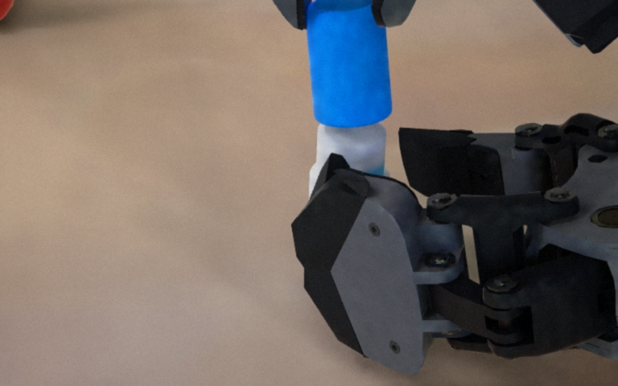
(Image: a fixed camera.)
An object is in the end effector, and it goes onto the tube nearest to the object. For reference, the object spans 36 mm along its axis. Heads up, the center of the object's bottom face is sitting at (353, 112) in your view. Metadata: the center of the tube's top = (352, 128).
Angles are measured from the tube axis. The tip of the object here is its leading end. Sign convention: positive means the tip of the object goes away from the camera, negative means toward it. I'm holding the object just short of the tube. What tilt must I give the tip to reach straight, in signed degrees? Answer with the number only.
9.0

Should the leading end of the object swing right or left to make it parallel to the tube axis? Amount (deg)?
Left, 7.1 degrees

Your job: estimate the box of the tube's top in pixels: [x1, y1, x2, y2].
[317, 111, 386, 147]

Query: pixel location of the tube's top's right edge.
(387, 130)

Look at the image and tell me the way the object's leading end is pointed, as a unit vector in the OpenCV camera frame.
[0.09, 0.90, 0.42]

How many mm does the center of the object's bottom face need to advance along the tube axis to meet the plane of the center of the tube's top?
6.0 mm

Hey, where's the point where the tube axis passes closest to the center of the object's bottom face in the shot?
(352, 112)

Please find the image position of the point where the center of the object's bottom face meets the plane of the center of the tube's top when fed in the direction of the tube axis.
(352, 129)
